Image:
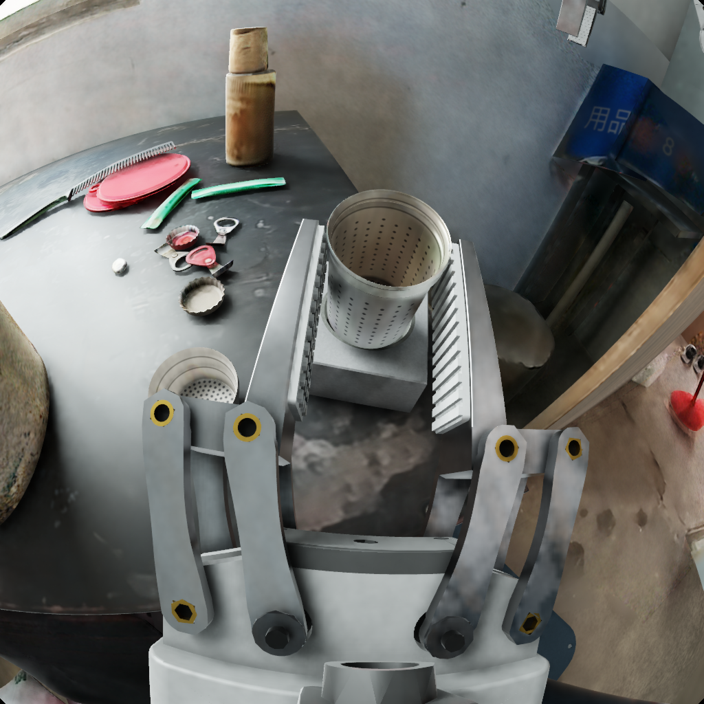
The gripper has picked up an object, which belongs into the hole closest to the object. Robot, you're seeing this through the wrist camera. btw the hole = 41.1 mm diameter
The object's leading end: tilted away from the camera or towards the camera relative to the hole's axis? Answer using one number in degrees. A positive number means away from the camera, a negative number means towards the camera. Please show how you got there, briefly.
If it were straight, the object would be seen about 43° from end-on
It's seen about 27° from end-on
Its top leans 43 - 27 = 16° towards the camera, so its leading end points away from the camera
Answer: +16
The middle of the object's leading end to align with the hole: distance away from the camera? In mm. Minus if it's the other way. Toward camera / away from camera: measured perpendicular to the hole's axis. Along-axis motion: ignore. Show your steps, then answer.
Leading end at x=368, y=311, hole at x=368, y=311
Gap along the axis ≈ 8.3 mm
Pushed straight in, it lands at x=365, y=323
Its miss has a component of 12.5 px towards the camera
Scale that way ≈ 1.63 px/mm
Offset = 12.5 / 1.63 = 7.7 mm
Answer: +7.7
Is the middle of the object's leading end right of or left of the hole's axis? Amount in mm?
0.2 mm left
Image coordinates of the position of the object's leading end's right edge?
x=407, y=320
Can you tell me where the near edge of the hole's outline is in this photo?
x=360, y=345
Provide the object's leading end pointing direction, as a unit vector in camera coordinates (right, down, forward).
[-0.08, 0.32, 0.94]
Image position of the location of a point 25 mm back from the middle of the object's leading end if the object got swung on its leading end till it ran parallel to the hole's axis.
x=378, y=267
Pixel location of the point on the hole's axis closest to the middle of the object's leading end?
x=371, y=298
